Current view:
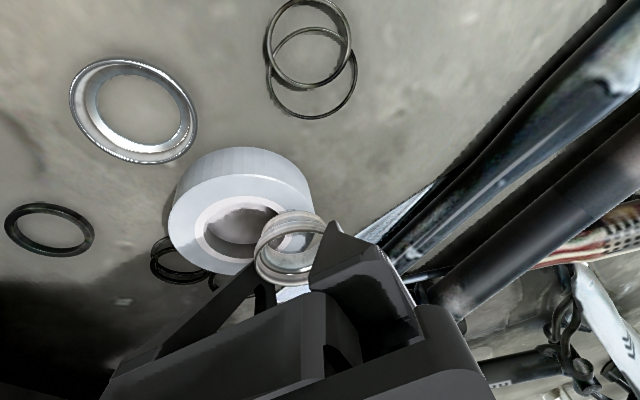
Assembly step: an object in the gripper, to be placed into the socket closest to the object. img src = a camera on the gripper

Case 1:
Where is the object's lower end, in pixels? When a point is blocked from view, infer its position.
(294, 234)
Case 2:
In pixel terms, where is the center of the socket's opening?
(245, 232)
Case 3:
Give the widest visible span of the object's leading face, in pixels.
66 px
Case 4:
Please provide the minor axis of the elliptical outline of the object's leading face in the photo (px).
45 px
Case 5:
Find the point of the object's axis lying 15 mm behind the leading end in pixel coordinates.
(298, 256)
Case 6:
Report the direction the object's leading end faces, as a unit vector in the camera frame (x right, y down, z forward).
[-0.17, -0.64, 0.75]
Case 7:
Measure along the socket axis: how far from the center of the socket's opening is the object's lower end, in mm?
2.9 mm
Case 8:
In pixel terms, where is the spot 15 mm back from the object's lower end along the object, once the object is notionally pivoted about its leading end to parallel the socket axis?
(298, 257)
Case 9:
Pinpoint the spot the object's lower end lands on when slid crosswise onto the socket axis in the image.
(245, 236)
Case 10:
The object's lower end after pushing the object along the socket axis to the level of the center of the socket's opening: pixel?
(293, 230)
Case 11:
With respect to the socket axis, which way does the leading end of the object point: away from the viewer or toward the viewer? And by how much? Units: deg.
0°
